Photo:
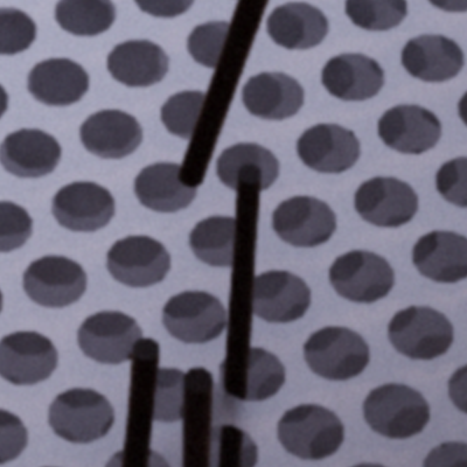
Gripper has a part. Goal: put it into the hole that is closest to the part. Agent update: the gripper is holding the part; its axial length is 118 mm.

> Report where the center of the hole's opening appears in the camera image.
(166, 394)
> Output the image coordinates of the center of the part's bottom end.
(190, 177)
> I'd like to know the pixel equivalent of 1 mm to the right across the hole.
8.3
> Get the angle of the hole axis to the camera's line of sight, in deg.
33°
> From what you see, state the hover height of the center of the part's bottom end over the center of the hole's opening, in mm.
43.6 mm
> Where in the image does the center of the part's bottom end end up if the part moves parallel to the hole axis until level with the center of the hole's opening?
(179, 391)
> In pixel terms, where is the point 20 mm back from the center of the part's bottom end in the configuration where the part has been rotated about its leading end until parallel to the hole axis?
(196, 66)
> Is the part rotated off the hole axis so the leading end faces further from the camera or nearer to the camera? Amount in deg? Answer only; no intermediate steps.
Nearer, 5°
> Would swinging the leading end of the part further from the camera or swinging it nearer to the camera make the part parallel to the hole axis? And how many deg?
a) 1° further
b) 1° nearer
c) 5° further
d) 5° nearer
c
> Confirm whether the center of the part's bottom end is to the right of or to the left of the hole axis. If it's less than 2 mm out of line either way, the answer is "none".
none
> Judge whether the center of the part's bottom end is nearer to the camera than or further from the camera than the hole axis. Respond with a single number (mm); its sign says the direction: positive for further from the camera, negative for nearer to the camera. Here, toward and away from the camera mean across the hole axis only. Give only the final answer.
0.5
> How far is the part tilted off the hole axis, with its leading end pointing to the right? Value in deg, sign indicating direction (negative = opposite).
-11
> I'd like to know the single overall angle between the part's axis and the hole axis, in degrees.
12°
